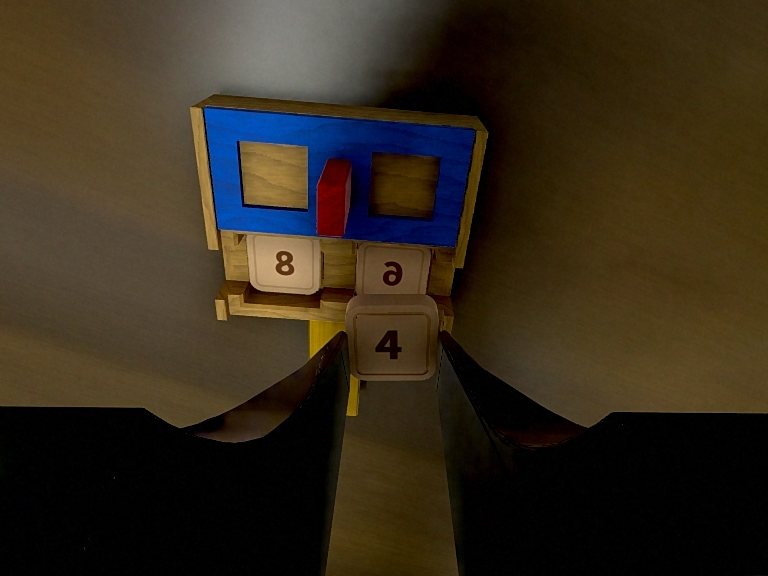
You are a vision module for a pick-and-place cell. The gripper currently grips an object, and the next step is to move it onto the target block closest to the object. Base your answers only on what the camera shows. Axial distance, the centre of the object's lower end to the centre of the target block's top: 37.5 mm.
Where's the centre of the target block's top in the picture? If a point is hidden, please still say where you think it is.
x=392, y=273
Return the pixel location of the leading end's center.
x=392, y=331
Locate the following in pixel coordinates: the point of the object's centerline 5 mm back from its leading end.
x=392, y=340
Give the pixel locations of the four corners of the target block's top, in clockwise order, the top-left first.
x=357, y=237, x=433, y=243, x=424, y=306, x=354, y=301
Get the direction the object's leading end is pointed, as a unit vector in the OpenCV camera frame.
[0.02, -0.47, 0.89]
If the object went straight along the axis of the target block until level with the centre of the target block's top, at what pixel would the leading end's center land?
x=392, y=273
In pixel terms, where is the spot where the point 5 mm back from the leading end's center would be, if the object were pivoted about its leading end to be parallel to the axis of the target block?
x=392, y=341
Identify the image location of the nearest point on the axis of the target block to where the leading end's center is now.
x=392, y=331
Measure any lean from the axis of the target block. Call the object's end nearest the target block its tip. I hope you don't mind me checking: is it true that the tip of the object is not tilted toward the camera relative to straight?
Yes
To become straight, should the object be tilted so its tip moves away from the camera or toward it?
It should be tilted so its tip moves toward the camera.
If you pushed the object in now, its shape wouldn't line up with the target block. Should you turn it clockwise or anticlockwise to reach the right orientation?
Turn it clockwise.
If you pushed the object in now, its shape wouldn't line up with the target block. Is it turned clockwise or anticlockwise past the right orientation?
It's turned anticlockwise past it.
